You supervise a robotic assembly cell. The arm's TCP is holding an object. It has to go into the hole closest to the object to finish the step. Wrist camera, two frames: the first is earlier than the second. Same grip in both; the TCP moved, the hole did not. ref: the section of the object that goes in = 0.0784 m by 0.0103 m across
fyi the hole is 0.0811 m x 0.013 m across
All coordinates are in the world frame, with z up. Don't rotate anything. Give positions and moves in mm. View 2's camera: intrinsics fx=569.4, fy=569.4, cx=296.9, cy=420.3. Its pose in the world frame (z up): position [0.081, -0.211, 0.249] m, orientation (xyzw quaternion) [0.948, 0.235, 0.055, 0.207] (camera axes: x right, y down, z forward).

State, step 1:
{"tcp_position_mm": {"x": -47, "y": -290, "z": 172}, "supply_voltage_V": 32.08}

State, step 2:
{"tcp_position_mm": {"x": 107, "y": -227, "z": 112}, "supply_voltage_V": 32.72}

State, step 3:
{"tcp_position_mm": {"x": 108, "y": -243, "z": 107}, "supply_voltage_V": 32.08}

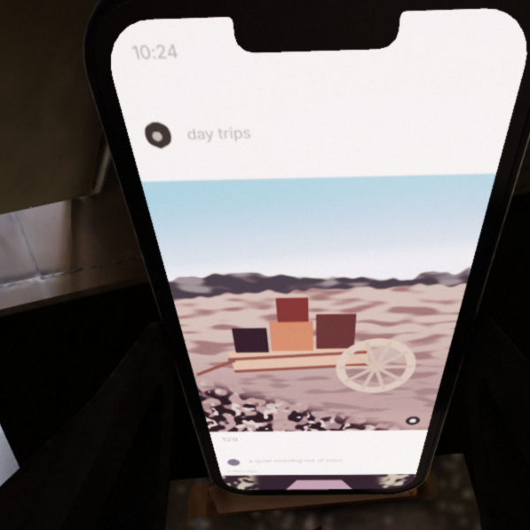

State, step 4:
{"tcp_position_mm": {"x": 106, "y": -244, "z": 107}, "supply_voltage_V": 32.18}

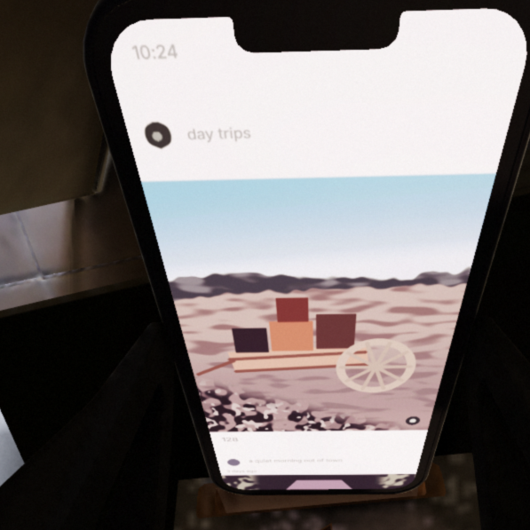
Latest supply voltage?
32.18 V
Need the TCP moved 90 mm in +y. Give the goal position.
{"x": 106, "y": -154, "z": 107}
